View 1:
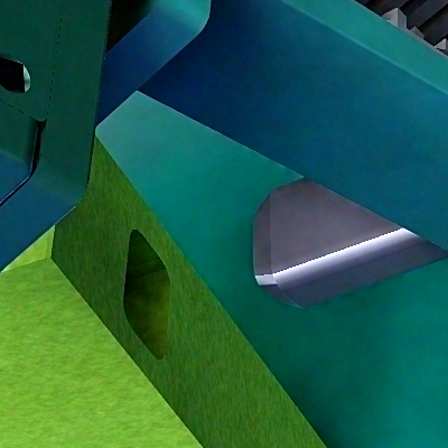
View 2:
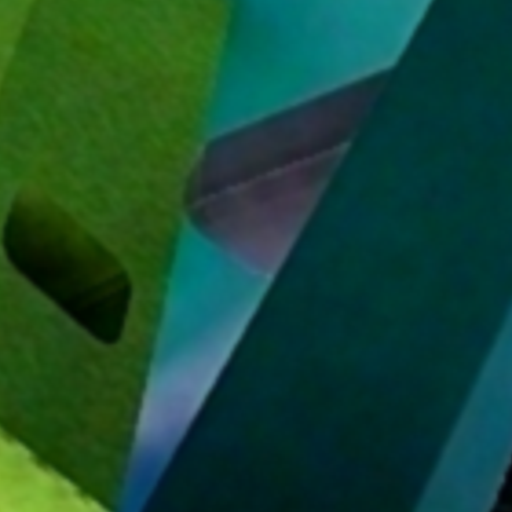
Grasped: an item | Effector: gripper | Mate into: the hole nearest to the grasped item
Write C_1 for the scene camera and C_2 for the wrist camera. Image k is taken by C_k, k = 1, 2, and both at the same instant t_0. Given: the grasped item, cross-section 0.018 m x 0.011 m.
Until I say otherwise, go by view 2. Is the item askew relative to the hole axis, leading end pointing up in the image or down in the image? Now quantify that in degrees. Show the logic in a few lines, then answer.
Leading end at (225, 220)
10 mm back along its center line: (300, 192)
If it were straight, that would be at (298, 183)
The difference has a component of 9.0 px down in the image
At about 9.55 px/mm, that's 9.0 / 9.55 = 0.9 mm
Its tail end leans asin(0.9 / 10) = 5° that way, so its leading end points up in the image
So: up, 5°

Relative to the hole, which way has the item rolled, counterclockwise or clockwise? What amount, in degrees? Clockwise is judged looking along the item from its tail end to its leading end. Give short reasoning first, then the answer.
Across its leading end, its midline runs from (221, 255) to (229, 186)
Matched to the hole, that would run from (216, 251) to (234, 190)
So it's rolled about 10° counterclockwise
So: counterclockwise, 10°

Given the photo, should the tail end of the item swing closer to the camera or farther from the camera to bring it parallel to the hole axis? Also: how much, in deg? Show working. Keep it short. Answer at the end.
If it were straight, the item would be seen about 59° from end-on
It's seen about 56° from end-on
Its tail end leans 59 - 56 = 3° closer to the camera, so its leading end points farther from the camera
So: farther, 3°
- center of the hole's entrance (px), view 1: (147, 294)
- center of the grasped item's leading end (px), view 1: (267, 256)
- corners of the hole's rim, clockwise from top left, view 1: (131, 220), (171, 273), (163, 368), (121, 315)
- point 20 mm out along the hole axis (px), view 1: (263, 257)
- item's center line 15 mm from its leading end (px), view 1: (353, 225)
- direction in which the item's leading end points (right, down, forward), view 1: [-0.87, 0.28, 0.41]
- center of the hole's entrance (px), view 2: (69, 263)
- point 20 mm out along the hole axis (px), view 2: (198, 196)
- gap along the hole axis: 22.0 mm
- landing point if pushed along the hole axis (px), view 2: (81, 292)
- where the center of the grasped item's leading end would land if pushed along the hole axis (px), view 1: (138, 297)

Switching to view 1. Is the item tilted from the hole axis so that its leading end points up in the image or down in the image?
down

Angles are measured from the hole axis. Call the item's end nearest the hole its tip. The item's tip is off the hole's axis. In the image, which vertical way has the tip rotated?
Down
